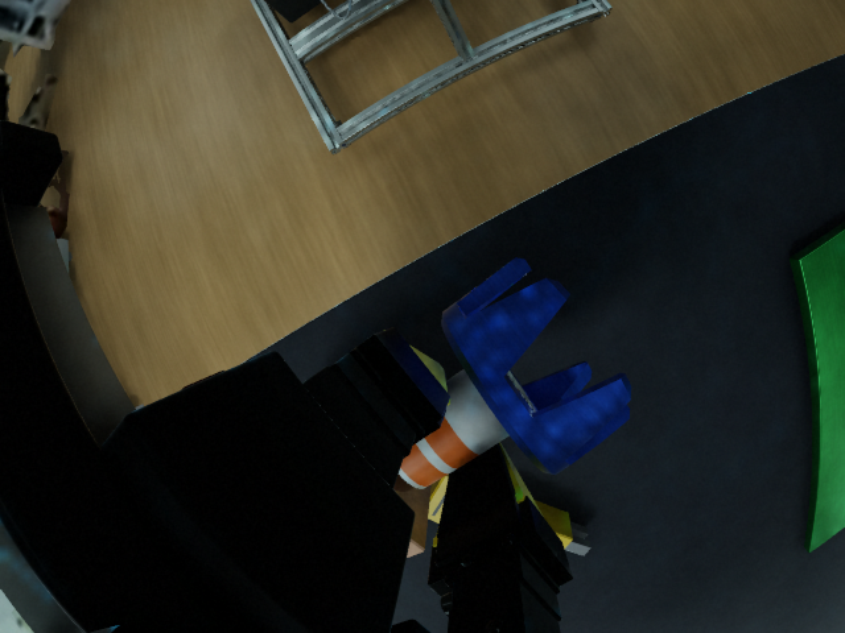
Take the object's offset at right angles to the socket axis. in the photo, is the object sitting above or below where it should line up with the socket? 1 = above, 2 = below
2
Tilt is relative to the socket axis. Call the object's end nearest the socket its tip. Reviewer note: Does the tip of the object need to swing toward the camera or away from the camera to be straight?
The tip needs to swing 7.8° away from the camera.
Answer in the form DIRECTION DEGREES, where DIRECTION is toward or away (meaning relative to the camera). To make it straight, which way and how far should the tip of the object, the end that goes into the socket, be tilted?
away 7.8
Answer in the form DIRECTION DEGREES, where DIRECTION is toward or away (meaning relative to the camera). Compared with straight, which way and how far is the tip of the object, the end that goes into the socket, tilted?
toward 7.8
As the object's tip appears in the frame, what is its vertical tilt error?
Tip tilted down
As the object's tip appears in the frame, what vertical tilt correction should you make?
Tip tilted up
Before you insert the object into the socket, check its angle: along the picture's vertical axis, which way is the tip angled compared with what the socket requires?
Down
